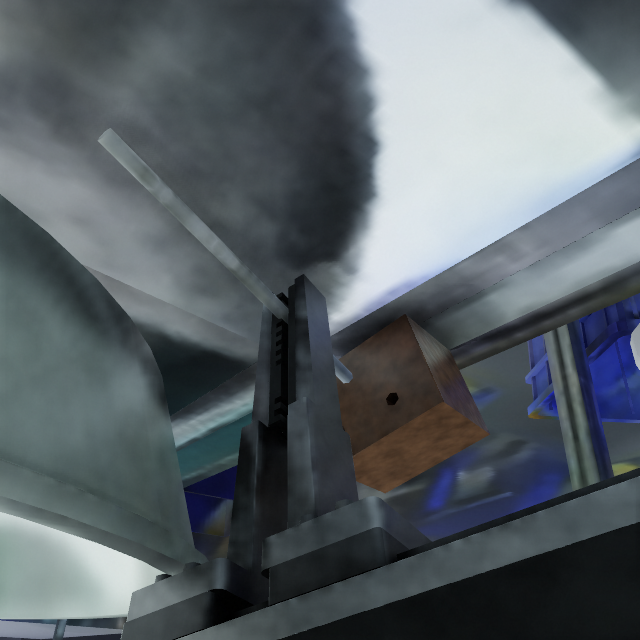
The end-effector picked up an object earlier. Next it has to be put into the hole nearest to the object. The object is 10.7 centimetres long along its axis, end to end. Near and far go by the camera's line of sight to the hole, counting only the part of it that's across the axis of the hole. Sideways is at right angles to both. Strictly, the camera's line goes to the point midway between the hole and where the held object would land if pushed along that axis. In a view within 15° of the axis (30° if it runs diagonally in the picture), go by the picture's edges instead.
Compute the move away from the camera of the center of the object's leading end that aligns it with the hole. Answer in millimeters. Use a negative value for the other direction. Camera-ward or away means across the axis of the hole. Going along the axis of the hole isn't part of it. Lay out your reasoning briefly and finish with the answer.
Leading end at [347, 378], hole at [392, 398]
Gap along the axis ≈ 22.0 mm
Pushed straight in, it lands at [383, 399]
Its miss has a component of 7.3 px away from the camera
Scale that way ≈ 2.17 px/mm
Offset = 7.3 / 2.17 = 3.4 mm
Answer: -3.4
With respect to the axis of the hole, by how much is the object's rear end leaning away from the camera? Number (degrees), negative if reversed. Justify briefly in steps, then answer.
If it were straight, the object would be seen about 43° from end-on
It's seen about 50° from end-on
Its rear end leans 50 - 43 = 7° away from the camera, so its leading end points towards the camera
Answer: 7
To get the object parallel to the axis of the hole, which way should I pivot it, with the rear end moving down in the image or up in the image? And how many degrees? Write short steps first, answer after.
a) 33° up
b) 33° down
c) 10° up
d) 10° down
Leading end at [347, 378]
50 mm back along its center line: [255, 285]
If it were straight, that would be at [245, 315]
The difference has a component of 30.8 px up in the image
At about 3.46 px/mm, that's 30.8 / 3.46 = 8.9 mm
Its rear end leans asin(8.9 / 50) = 10° that way, so its leading end points down in the image
Answer: d
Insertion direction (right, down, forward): [0.62, 0.42, 0.66]
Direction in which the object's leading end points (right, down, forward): [0.57, 0.60, 0.56]
